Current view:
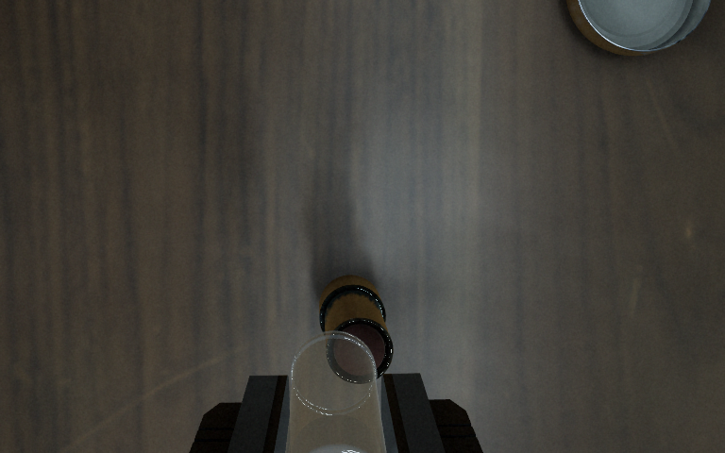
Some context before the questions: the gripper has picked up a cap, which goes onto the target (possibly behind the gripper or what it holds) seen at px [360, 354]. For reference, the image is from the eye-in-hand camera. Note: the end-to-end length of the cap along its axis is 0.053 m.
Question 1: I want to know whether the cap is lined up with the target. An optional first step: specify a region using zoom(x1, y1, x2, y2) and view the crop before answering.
zoom(240, 293, 400, 453)
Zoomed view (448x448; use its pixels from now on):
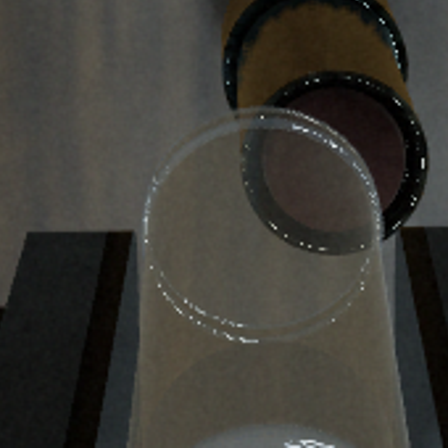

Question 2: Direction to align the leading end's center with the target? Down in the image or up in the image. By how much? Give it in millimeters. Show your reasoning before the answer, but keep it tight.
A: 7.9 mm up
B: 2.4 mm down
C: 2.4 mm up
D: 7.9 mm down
Leading end at (261, 218), target at (336, 172)
Gap along the axis ≈ 4.7 mm
Pushed straight on, it lands at (260, 203)
Its miss has a component of 29.5 px down in the image
Scale that way ≈ 12.55 px/mm
Offset = 29.5 / 12.55 = 2.4 mm
So: C

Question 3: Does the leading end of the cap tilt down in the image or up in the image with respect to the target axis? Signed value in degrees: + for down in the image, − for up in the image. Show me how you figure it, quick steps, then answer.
Leading end at (261, 218)
30 mm back along its center line: (266, 391)
If it were straight, that would be at (270, 334)
The difference has a component of 58.0 px down in the image
At about 15.22 px/mm, that's 58.0 / 15.22 = 3.8 mm
Its tail end leans asin(3.8 / 30) = 7° that way, so its leading end points up in the image
So: -7

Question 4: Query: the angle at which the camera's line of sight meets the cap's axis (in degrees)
22°

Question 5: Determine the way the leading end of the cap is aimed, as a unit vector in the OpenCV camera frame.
[-0.04, -0.21, 0.98]

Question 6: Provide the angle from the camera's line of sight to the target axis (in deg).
13°
